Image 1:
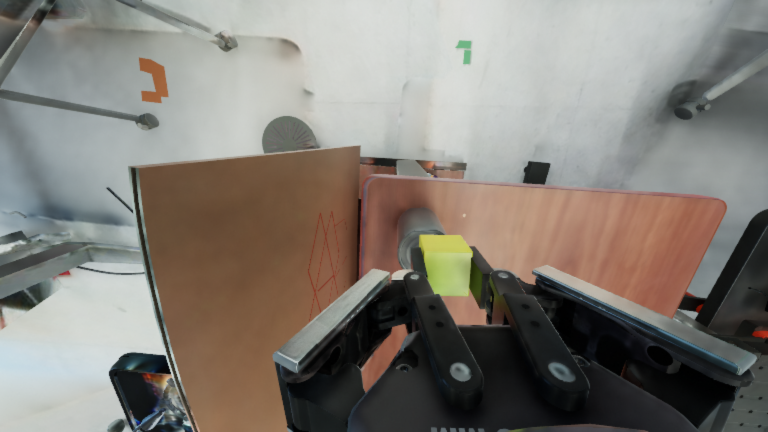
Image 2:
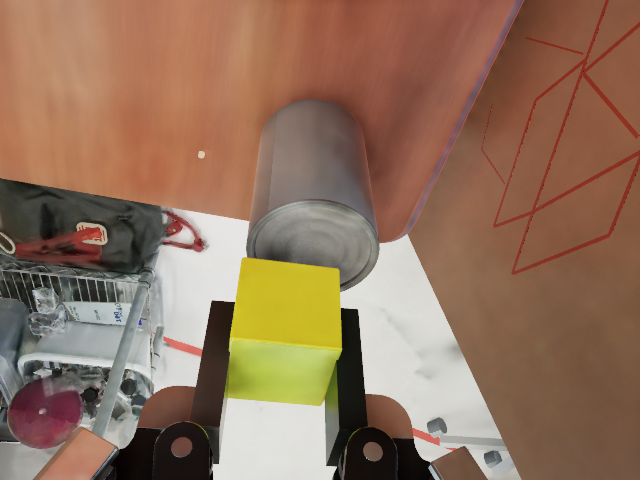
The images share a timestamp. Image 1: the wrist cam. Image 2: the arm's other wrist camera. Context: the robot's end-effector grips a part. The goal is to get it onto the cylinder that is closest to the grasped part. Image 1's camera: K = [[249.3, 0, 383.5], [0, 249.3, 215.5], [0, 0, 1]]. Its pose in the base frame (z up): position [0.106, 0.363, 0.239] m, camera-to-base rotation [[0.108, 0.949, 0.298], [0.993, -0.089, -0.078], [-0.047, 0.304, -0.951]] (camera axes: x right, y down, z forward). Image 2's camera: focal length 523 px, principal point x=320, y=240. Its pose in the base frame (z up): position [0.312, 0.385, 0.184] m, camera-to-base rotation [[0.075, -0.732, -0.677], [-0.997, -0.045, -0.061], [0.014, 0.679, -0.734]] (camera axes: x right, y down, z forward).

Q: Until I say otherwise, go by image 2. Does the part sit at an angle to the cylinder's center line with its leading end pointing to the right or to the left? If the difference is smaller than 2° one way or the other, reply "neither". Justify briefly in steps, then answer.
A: Leading end at x=284, y=294
20 mm back along its center line: x=281, y=348
If it were straight, that would be at x=282, y=347
The difference has a component of 0.9 px to the left
At about 3.53 px/mm, that's 0.9 / 3.53 = 0.3 mm
Its rear end leans asin(0.3 / 20) = 1° that way, so its leading end points to the right
=> neither
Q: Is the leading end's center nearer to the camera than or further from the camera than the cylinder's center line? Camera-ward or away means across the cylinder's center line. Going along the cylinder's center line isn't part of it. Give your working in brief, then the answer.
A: Image 2: leading end at x=284, y=294, cylinder at x=312, y=251
Image 1: leading end at x=438, y=254, cylinder at x=425, y=254
Let g be the gap along the axis, d the offset away from image 2's camera, and s the offset to the right in image 2
s ≈ -8.7 mm
In image 2 it looks 13.2 mm out along the axis: 0.7 g + 0.72 d + 0.03 s = 13.2
In image 1 it looks 2.3 mm out along the axis: 0.46 g - 0.88 d - 0.11 s = 2.3
Solving: g = 13.5 mm, d = 5.5 mm
=> Further
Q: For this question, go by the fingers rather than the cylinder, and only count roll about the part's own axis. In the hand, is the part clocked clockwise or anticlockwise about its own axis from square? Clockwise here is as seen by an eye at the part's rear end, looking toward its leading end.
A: Clockwise
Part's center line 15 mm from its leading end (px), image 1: x=442, y=264
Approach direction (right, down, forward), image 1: [0.05, -0.30, 0.95]
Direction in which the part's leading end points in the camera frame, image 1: [0.04, -0.27, 0.96]
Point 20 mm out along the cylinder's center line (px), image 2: x=313, y=298
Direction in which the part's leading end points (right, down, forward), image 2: [0.00, -0.70, 0.71]
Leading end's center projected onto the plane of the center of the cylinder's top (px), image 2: x=286, y=263
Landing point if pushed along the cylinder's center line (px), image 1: x=435, y=246
